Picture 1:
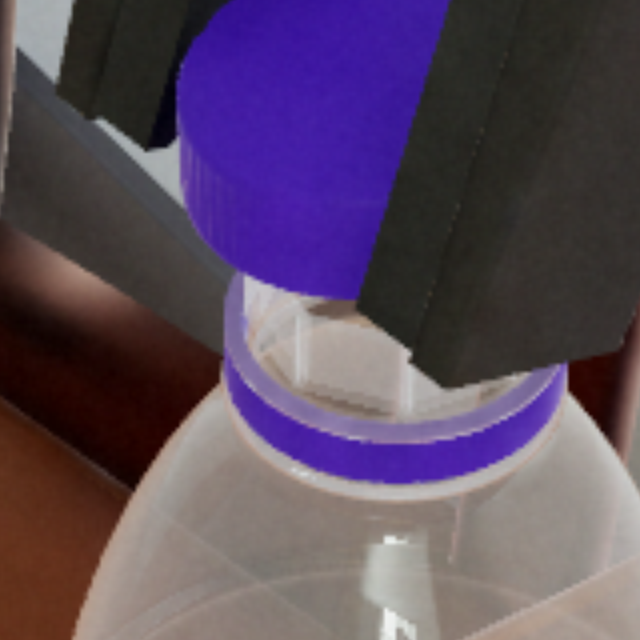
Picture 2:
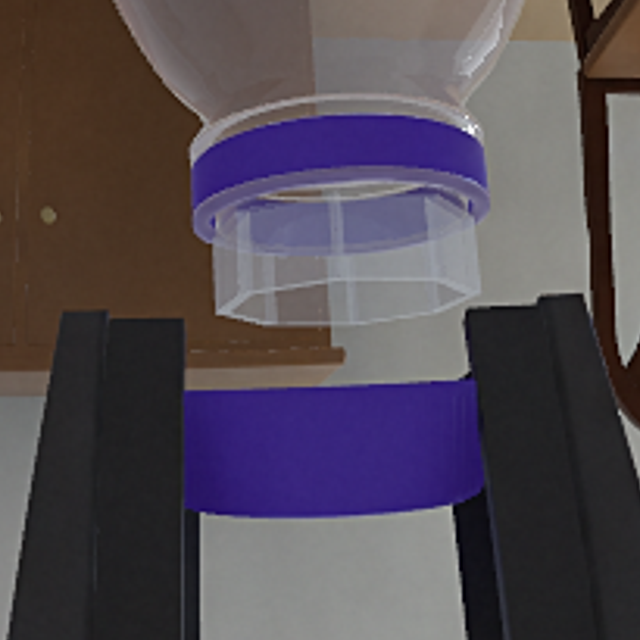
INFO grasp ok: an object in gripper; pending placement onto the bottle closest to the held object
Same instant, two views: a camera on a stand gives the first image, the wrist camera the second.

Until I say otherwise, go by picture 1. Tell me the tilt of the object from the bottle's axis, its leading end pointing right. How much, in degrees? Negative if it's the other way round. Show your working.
Leading end at [364, 170]
10 mm back along its center line: [357, 88]
If it were straight, that would be at [367, 84]
The difference has a component of 9.9 px left
At about 11.44 px/mm, that's 9.9 / 11.44 = 0.9 mm
Its rear end leans asin(0.9 / 10) = 5° that way, so its leading end points right
Final answer: 5
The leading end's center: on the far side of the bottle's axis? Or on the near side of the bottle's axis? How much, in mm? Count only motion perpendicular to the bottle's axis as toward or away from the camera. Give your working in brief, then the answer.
Picture 1: leading end at [364, 170], bottle at [398, 244]
Picture 2: leading end at [325, 386], bottle at [347, 304]
Let g be the gap along the axis, d the offset away from picture 1's camera, and s the offset to the right in picture 1
s ≈ -3.2 mm
In picture 1 it looks 6.5 mm out along the axis: 0.75 g + 0.67 d = 6.5
In picture 2 it looks 8.3 mm out along the axis: 0.98 g - 0.13 d - 0.12 s = 8.3
Solving: g = 8.2 mm, d = 0.6 mm
Final answer: far side, 0.6 mm
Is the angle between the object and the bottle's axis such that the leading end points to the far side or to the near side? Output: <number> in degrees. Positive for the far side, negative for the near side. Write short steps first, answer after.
If it were straight, the object would be seen about 49° from end-on
It's seen about 46° from end-on
Its rear end leans 49 - 46 = 3° to the near side, so its leading end points to the far side
Final answer: 3
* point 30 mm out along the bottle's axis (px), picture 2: [365, 597]
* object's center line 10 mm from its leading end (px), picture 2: [329, 482]
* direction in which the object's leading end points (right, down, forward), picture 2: [-0.03, -0.98, 0.20]
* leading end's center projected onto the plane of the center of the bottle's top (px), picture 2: [320, 308]
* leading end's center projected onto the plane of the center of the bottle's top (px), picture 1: [363, 238]
